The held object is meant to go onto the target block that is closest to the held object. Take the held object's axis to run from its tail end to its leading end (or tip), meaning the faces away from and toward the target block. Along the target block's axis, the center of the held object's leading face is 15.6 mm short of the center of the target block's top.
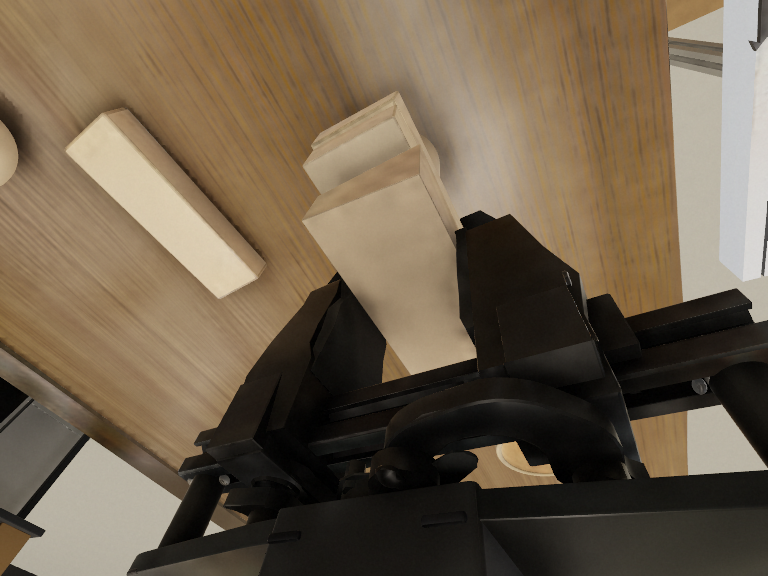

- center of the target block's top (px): [397, 231]
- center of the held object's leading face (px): [420, 268]
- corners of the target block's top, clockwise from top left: [299, 165], [393, 111], [481, 288], [400, 316]
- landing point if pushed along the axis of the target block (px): [421, 240]
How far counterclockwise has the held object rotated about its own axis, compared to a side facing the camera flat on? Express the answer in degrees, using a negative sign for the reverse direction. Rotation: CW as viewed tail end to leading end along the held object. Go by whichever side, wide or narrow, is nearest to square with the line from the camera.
28
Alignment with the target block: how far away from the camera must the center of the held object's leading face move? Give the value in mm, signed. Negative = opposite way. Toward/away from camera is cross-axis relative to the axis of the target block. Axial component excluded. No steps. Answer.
-2.2
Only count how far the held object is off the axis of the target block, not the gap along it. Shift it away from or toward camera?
Toward
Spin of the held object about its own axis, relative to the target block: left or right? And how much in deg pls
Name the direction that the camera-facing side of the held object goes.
right, 1 degree
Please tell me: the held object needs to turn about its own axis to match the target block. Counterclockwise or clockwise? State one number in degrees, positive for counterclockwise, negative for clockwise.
1
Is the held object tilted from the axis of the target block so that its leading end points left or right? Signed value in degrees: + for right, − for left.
0
